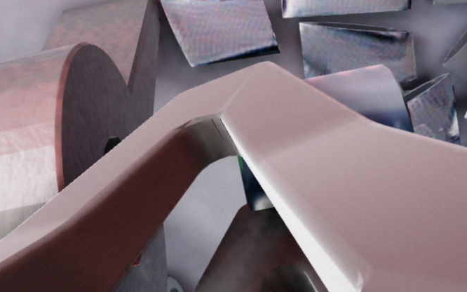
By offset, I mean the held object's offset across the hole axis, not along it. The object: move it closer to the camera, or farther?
Farther
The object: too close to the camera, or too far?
Too close
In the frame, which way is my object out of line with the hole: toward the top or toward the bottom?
top
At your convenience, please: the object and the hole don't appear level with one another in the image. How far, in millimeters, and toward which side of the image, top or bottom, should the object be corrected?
Toward the bottom, 3.4 mm
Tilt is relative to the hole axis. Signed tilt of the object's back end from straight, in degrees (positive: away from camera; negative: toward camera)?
+5°
